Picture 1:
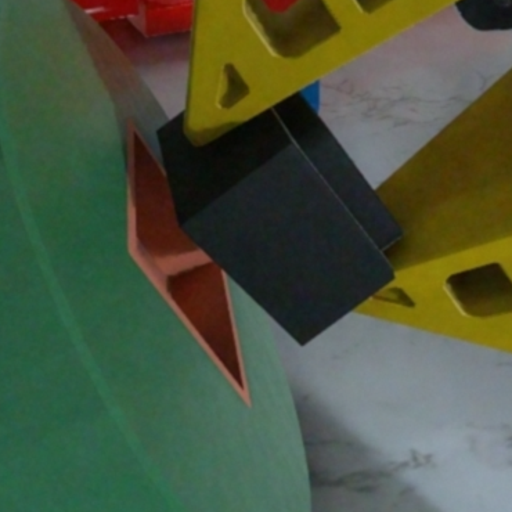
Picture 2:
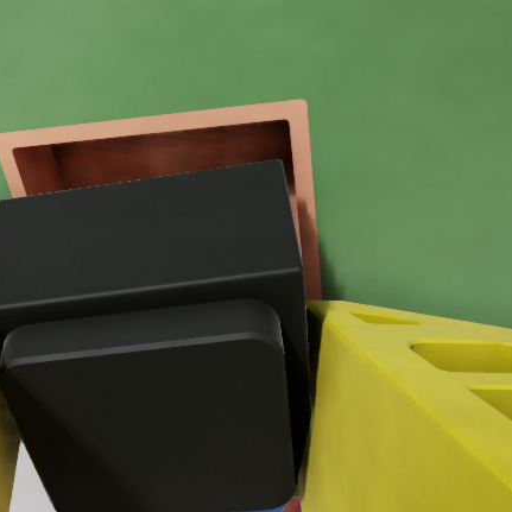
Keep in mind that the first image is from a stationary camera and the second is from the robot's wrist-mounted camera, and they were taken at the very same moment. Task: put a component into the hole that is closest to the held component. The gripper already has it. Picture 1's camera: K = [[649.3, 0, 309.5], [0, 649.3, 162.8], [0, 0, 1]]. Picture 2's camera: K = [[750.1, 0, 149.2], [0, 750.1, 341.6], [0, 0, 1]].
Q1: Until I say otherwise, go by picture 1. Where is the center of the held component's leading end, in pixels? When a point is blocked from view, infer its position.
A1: (225, 234)
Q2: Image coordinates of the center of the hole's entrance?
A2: (186, 255)
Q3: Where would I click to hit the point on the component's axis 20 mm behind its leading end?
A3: (322, 162)
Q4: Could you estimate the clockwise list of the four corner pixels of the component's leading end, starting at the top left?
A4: (155, 130), (257, 239), (302, 348), (177, 227)
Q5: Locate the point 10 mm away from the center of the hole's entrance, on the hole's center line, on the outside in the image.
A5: (241, 229)
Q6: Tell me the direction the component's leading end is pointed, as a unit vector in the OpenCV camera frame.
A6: [-0.80, 0.60, 0.04]
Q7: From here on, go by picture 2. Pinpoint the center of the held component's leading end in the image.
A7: (160, 290)
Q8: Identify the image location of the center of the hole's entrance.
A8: (168, 257)
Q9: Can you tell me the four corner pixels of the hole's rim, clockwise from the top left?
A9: (10, 148), (288, 118), (311, 355), (81, 358)
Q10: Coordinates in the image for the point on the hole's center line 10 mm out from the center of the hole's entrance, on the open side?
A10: (152, 302)
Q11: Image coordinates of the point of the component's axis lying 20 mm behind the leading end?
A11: (156, 414)
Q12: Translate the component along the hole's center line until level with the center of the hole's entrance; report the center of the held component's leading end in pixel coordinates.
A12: (172, 257)
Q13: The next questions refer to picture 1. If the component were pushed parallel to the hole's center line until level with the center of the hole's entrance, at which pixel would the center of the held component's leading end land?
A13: (185, 253)
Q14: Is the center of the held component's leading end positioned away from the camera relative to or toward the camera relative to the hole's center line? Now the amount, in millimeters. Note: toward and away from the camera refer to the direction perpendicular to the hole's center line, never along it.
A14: toward, 0.1 mm
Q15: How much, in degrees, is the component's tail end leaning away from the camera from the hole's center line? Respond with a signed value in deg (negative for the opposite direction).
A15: -2
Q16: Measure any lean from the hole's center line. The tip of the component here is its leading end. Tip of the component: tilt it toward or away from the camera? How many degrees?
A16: Toward, 2°
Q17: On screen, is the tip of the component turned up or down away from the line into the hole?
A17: down
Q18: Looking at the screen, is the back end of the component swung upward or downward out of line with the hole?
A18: upward
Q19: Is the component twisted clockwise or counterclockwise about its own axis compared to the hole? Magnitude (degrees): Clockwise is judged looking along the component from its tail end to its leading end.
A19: clockwise, 2 degrees
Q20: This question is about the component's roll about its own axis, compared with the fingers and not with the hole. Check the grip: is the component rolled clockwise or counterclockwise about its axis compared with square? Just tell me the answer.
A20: counterclockwise
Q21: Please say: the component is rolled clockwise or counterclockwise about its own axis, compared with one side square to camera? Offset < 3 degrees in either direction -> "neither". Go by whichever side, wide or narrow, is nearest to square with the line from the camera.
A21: counterclockwise
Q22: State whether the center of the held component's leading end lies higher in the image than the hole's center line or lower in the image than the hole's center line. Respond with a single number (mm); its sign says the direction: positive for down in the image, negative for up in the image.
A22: -0.4
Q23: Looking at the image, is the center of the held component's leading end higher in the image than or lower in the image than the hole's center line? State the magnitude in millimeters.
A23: higher, 0.4 mm
